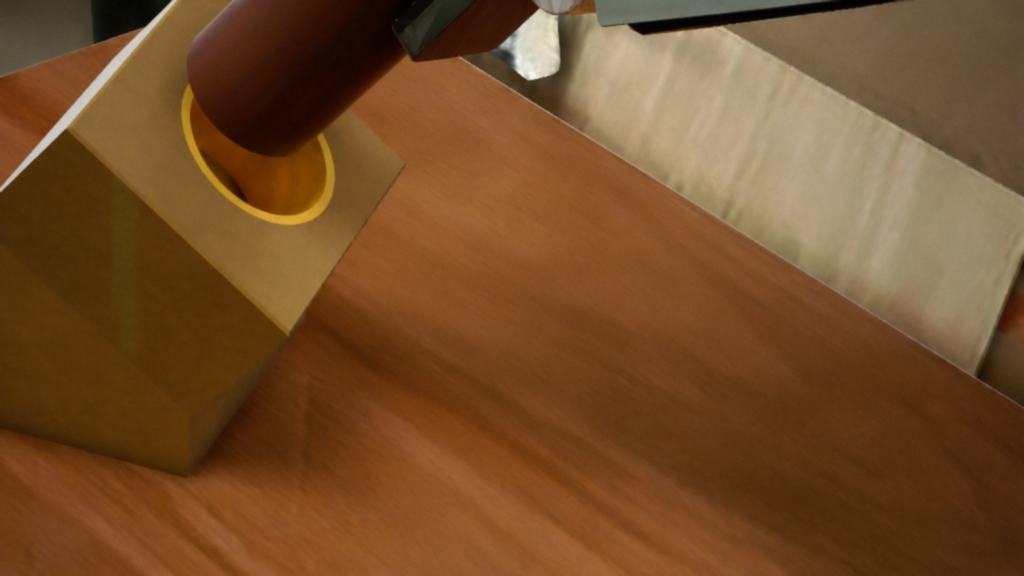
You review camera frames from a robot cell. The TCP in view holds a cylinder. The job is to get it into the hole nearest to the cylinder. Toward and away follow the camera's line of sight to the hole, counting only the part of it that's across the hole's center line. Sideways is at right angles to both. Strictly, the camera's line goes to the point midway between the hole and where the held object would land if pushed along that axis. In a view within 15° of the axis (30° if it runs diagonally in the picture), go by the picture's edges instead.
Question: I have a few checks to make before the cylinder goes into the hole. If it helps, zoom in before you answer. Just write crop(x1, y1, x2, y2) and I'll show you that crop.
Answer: crop(40, 0, 360, 320)
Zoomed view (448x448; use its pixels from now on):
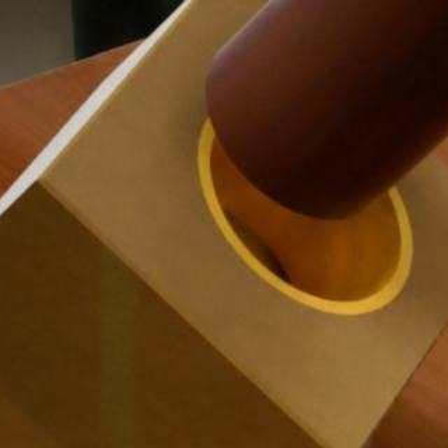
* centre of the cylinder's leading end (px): (296, 127)
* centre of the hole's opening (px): (306, 201)
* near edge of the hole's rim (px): (250, 253)
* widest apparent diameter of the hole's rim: 231 px
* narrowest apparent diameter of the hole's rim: 148 px
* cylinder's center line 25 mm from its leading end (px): (410, 20)
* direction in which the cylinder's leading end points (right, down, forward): [-0.61, 0.48, 0.64]
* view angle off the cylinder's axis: 49°
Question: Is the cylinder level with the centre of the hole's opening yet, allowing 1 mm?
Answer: no
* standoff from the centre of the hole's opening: 6.7 mm
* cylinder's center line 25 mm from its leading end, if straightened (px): (413, 19)
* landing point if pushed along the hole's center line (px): (266, 155)
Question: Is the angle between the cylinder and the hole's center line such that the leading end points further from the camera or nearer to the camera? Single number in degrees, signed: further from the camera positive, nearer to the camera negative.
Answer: 1
